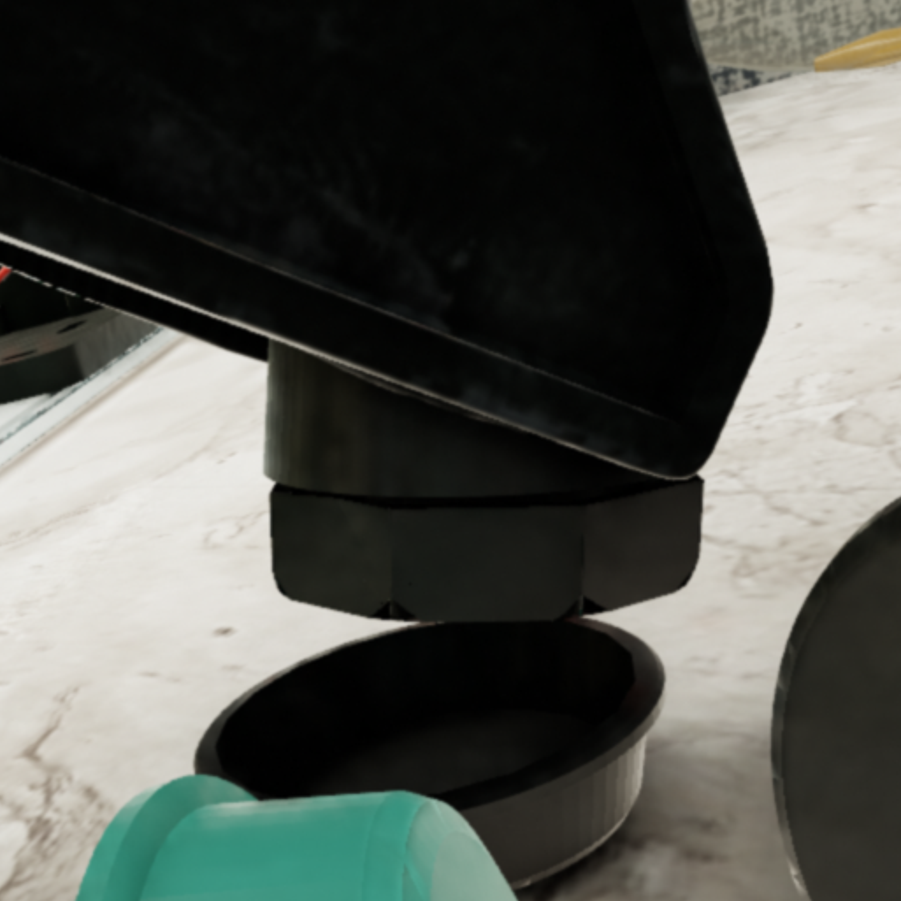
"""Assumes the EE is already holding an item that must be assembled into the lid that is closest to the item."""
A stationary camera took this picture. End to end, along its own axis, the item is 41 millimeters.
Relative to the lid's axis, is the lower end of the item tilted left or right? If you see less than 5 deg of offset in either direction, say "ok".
Left
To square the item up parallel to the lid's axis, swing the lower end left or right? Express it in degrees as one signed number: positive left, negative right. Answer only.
-11
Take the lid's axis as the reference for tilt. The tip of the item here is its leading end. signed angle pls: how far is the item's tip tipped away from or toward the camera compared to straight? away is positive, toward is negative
-6°
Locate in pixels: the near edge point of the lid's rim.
(431, 795)
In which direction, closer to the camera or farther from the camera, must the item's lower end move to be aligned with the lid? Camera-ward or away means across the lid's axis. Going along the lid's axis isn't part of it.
Farther
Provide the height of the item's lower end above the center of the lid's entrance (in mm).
9.7
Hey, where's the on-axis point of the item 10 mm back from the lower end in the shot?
(478, 435)
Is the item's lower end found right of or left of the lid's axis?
Right
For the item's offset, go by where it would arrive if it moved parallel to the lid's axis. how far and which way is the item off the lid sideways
6.3 mm right
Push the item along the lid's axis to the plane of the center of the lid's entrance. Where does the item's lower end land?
(501, 690)
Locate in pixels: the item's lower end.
(477, 572)
